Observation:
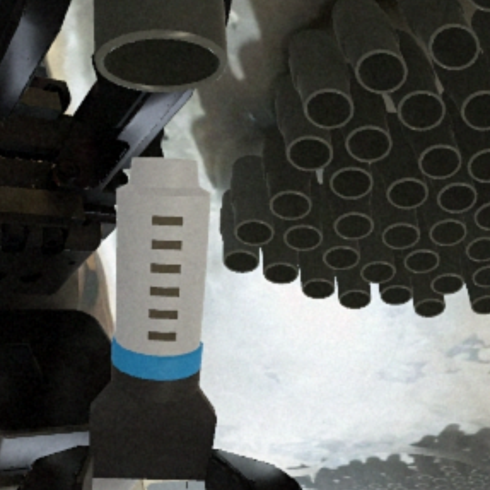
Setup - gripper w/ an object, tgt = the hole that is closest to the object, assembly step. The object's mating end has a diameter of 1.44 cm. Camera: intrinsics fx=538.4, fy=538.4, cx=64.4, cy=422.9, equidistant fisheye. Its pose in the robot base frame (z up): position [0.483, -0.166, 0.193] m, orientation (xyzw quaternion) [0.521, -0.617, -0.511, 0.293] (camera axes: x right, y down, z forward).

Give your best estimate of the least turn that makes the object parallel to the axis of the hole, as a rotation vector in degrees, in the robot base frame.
[5, 19, 3]

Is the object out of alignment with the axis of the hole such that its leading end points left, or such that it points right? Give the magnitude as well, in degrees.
Right, 2°

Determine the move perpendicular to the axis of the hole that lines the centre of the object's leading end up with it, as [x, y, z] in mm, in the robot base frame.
[0.5, -0.1, 0.3]

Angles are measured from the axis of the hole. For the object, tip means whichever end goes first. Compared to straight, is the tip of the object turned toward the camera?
Yes

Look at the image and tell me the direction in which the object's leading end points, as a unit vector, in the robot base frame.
[0.76, -0.09, -0.64]
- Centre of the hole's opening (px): [161, 67]
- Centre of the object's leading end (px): [164, 159]
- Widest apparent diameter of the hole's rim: 118 px
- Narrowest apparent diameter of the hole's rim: 50 px
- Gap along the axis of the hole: 15.9 mm
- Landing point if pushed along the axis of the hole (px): [161, 68]
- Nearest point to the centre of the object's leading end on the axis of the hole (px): [164, 157]
